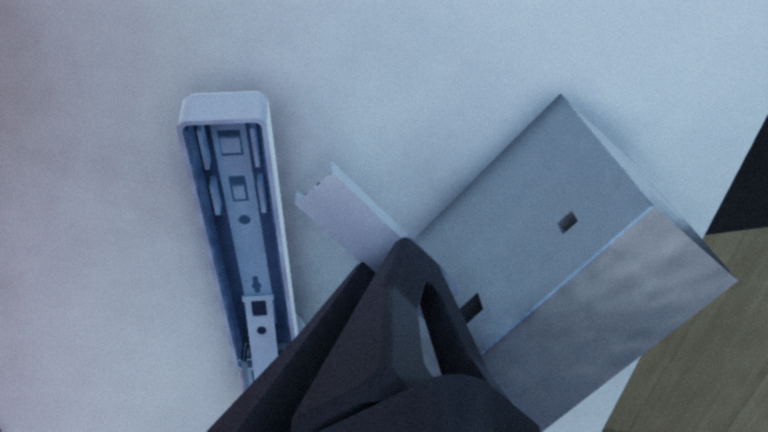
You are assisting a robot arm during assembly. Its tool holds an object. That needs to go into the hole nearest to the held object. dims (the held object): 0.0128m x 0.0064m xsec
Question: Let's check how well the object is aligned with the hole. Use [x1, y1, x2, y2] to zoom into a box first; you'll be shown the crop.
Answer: [310, 120, 560, 370]
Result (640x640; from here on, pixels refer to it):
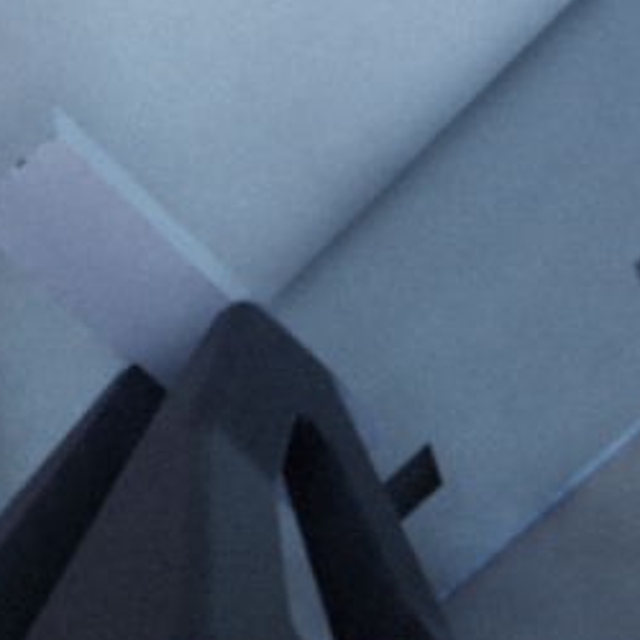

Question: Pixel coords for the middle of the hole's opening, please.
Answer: (392, 501)

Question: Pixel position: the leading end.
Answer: (331, 459)

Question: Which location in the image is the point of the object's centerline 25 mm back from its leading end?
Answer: (183, 321)

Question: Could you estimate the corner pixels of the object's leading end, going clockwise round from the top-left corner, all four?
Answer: (283, 475), (371, 409), (382, 444), (290, 510)

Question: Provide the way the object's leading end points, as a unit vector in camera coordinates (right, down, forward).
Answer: [0.65, 0.63, 0.42]

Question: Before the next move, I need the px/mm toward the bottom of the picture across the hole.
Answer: 8.9

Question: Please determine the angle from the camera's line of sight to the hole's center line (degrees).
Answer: 57

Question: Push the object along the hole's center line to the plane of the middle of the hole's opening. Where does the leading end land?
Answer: (393, 500)

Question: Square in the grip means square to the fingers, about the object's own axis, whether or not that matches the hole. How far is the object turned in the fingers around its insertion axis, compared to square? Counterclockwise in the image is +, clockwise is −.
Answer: 12°

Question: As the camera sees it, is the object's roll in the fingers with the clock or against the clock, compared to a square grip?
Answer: against the clock

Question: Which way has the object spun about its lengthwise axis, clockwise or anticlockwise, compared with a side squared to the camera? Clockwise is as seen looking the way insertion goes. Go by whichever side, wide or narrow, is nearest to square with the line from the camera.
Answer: Clockwise

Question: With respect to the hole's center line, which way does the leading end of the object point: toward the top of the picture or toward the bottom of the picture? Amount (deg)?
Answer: 8° down

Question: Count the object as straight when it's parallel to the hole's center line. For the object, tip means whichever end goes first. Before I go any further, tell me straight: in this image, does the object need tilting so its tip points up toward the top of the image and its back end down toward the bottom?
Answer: Yes

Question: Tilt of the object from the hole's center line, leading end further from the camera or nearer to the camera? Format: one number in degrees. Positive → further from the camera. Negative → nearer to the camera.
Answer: +3

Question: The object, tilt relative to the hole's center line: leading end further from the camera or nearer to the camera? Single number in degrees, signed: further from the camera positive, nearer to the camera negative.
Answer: +3

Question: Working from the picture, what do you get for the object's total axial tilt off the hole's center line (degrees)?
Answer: 9

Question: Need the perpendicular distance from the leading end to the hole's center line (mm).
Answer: 0.2
